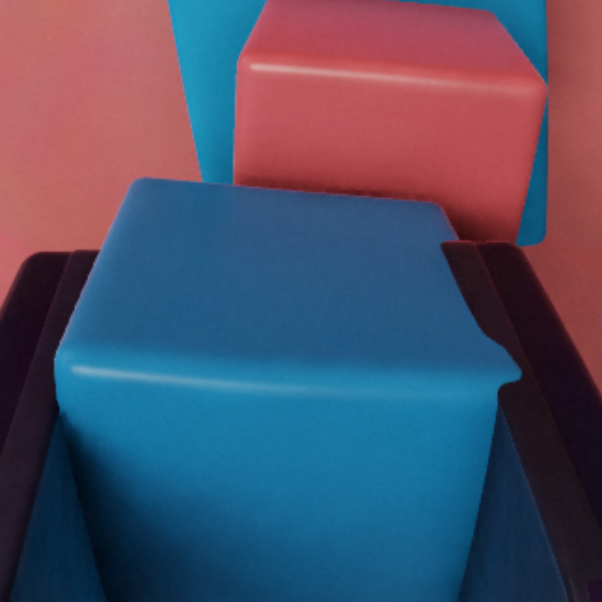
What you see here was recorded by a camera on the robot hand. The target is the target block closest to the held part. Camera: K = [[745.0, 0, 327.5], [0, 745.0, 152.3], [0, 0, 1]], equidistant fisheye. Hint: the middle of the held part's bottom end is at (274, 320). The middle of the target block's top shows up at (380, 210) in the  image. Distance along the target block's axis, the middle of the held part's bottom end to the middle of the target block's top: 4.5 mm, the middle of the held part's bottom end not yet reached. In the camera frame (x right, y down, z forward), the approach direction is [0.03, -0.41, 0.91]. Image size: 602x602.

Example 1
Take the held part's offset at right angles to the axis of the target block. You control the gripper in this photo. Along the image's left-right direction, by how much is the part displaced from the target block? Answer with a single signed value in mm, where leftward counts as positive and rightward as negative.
+9.7 mm
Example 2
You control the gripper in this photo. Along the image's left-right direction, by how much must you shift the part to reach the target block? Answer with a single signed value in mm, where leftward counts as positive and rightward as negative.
-9.7 mm
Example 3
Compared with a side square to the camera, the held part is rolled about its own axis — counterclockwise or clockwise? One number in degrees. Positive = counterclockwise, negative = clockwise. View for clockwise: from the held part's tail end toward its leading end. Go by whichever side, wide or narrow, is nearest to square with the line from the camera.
-6
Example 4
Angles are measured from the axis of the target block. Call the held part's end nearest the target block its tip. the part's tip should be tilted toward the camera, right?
yes
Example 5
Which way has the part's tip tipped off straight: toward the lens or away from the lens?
Away from the lens, by 5°.
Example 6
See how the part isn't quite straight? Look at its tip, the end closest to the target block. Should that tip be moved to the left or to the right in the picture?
Right
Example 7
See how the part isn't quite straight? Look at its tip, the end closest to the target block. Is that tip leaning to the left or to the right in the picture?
Left
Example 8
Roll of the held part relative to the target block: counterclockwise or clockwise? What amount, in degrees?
clockwise, 2°
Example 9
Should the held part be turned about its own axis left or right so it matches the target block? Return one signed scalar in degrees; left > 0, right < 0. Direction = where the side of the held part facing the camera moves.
2
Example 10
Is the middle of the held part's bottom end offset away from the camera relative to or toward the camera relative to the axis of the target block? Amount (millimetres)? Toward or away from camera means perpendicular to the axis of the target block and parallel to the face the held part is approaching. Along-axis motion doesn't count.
away, 10.6 mm
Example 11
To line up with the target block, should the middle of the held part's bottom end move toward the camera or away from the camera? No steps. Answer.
toward
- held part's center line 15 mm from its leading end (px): (277, 416)
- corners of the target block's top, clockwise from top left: (235, 53), (554, 83), (497, 336), (228, 316)
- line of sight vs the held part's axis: 32°
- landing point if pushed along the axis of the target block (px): (278, 294)
